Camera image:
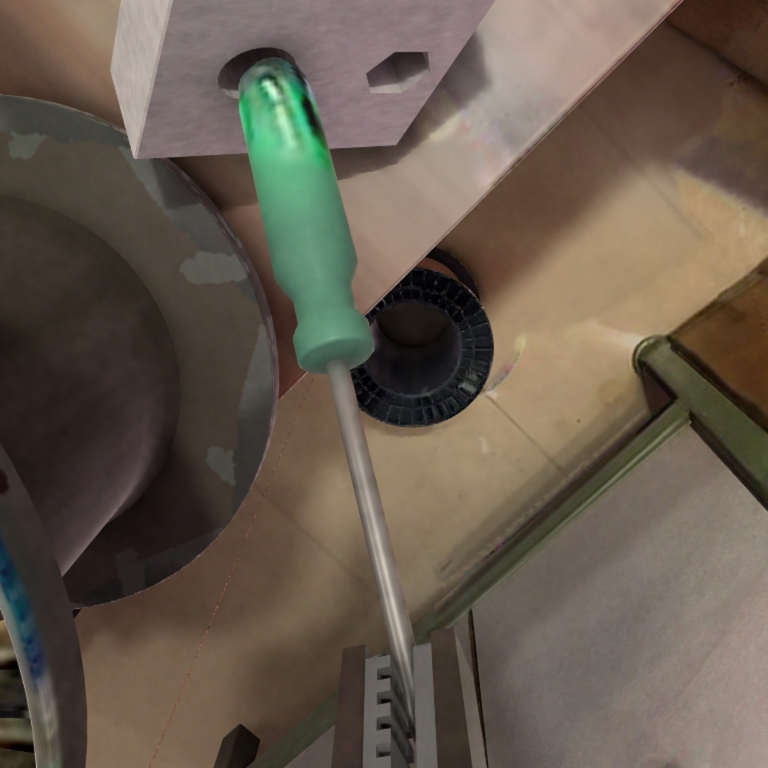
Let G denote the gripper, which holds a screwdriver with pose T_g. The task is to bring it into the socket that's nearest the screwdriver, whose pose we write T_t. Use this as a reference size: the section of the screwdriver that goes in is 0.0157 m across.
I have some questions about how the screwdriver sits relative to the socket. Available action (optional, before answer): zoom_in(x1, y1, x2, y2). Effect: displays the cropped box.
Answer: zoom_in(70, 0, 490, 420)
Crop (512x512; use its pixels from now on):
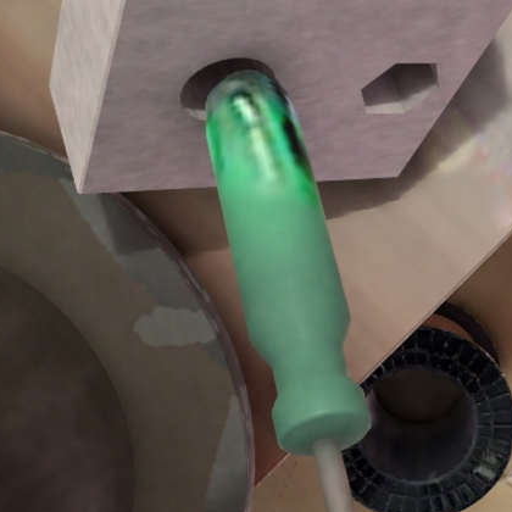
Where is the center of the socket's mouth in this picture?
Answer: [228, 90]
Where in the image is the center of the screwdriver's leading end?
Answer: [245, 92]
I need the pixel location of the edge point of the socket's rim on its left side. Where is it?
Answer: [180, 105]
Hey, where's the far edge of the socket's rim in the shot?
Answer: [237, 117]
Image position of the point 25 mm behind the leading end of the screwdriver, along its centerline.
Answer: [273, 211]
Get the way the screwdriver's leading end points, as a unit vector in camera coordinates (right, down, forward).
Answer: [-0.23, -0.90, 0.38]
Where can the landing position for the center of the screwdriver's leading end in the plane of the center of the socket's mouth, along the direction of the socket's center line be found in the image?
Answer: [239, 76]
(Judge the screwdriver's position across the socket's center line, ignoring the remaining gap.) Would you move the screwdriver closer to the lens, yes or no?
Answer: No
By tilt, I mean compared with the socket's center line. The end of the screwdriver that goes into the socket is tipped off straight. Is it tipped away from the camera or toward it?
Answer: away
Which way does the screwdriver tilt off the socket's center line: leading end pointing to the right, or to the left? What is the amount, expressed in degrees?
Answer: 3° right
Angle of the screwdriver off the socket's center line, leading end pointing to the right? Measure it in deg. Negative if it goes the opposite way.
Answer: 3
